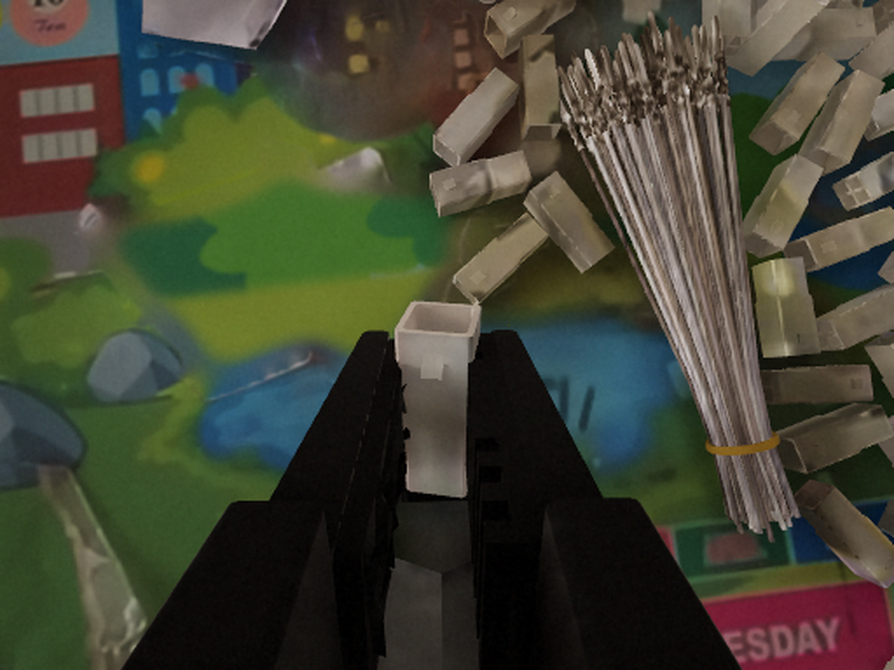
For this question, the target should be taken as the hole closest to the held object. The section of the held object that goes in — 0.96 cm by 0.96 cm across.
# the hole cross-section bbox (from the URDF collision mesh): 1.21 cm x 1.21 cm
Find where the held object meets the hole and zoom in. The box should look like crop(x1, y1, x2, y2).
crop(230, 290, 590, 650)
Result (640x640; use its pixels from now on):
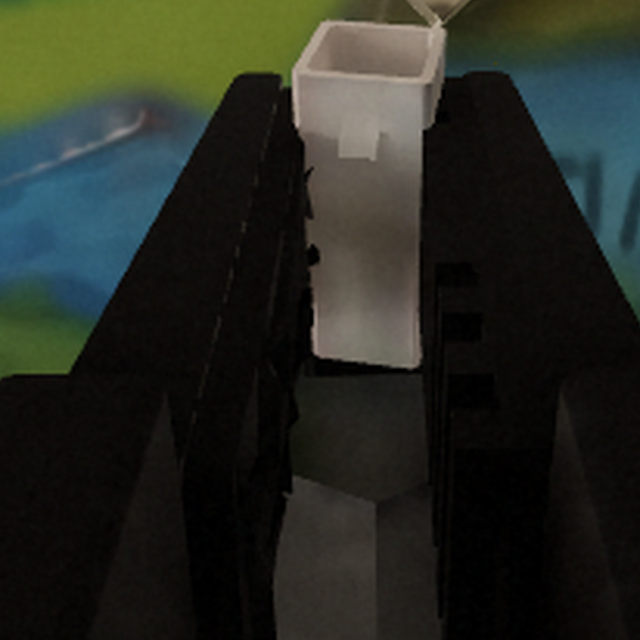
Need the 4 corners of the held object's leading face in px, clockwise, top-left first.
(335, 285), (431, 296), (418, 369), (311, 356)
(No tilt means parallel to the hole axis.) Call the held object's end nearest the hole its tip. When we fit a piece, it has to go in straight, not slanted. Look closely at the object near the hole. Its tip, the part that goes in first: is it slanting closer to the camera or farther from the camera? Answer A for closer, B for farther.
B
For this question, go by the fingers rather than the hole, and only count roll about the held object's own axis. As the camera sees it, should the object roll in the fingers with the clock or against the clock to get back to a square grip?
against the clock
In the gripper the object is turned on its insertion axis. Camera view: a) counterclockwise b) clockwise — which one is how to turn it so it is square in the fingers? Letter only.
a
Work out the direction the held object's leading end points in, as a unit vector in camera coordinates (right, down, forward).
[0.00, 0.89, 0.45]
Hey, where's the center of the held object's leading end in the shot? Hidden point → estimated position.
(374, 325)
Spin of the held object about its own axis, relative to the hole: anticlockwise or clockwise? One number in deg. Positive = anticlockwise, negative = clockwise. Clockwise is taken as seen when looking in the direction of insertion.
-11
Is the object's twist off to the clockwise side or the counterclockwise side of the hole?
clockwise
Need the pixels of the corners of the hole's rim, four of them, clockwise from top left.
(307, 312), (433, 309), (446, 373), (297, 377)
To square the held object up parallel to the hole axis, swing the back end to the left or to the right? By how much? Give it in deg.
0°
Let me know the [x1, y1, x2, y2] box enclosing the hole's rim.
[297, 309, 446, 377]
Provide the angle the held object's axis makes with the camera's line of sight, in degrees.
47
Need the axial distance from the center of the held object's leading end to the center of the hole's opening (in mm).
2.5
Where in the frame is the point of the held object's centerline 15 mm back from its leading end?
(373, 178)
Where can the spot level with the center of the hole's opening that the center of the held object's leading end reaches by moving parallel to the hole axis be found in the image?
(374, 352)
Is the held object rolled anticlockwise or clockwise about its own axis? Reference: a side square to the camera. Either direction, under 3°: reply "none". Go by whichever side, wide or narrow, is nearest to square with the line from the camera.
clockwise
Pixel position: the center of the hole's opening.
(371, 340)
